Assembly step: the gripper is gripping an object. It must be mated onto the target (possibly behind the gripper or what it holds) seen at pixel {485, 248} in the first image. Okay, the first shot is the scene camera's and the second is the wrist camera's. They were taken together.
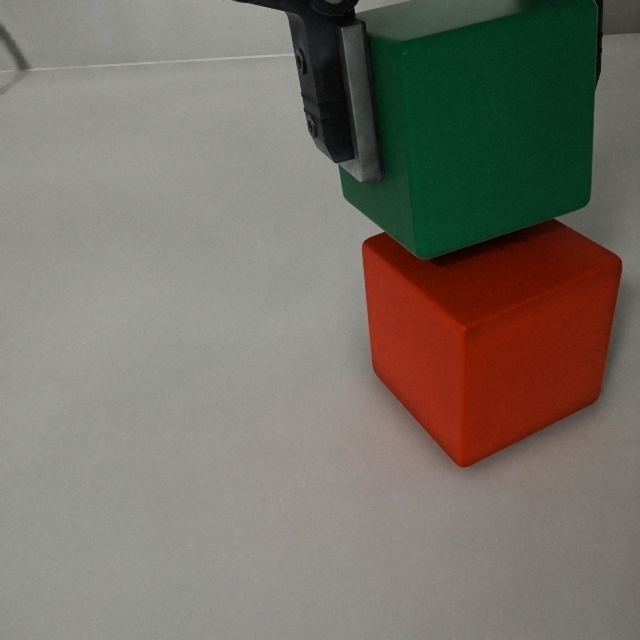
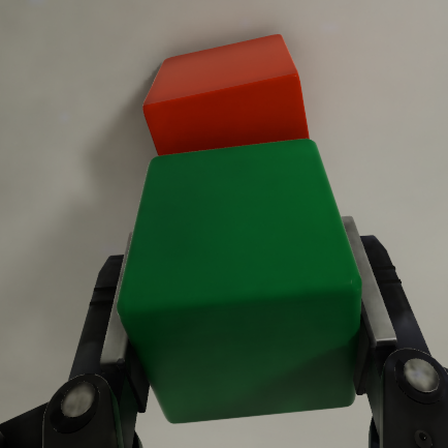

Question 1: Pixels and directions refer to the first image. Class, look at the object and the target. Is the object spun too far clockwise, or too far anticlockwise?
clockwise
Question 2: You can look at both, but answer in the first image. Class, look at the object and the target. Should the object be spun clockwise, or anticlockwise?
anticlockwise
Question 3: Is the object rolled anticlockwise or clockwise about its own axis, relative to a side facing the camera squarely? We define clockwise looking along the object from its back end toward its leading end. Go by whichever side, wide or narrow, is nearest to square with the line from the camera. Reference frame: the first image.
Anticlockwise
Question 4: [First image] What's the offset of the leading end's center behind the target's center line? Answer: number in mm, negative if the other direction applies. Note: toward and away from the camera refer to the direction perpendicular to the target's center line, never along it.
+12.5
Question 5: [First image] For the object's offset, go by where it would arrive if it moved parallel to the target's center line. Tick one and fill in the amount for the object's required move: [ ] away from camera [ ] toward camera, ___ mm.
Toward camera, 12.5 mm
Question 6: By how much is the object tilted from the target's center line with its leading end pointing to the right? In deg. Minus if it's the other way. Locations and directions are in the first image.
+3
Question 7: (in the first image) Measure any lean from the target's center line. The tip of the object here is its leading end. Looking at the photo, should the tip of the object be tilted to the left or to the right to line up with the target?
To the left.
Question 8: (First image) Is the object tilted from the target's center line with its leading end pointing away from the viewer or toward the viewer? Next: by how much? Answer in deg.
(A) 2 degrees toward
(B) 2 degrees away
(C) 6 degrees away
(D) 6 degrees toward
D
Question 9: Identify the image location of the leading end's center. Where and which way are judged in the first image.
(458, 204)
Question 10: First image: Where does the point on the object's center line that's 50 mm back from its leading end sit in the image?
(446, 9)
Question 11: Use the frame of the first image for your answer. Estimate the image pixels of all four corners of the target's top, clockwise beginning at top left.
(359, 239), (502, 186), (626, 258), (462, 329)
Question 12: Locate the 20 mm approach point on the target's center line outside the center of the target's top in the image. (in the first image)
(487, 179)
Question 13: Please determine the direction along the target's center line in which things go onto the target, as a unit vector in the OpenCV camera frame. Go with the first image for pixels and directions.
[0.12, 0.79, 0.61]
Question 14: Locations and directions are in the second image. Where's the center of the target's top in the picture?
(236, 158)
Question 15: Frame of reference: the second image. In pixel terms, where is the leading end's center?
(241, 206)
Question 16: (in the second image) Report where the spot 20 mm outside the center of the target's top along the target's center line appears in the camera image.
(237, 195)
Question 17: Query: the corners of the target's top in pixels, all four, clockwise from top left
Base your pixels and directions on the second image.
(139, 106), (299, 72), (321, 204), (182, 230)
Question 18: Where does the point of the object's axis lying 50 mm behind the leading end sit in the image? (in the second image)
(249, 366)
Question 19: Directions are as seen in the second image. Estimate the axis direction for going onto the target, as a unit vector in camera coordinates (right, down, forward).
[-0.02, -0.43, 0.90]
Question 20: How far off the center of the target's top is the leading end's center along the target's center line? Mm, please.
6.4 mm
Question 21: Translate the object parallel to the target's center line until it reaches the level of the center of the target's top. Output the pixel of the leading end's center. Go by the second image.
(240, 195)
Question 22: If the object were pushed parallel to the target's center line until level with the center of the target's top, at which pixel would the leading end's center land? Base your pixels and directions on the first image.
(458, 224)
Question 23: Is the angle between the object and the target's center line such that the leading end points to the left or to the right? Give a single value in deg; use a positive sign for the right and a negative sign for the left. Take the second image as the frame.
-1
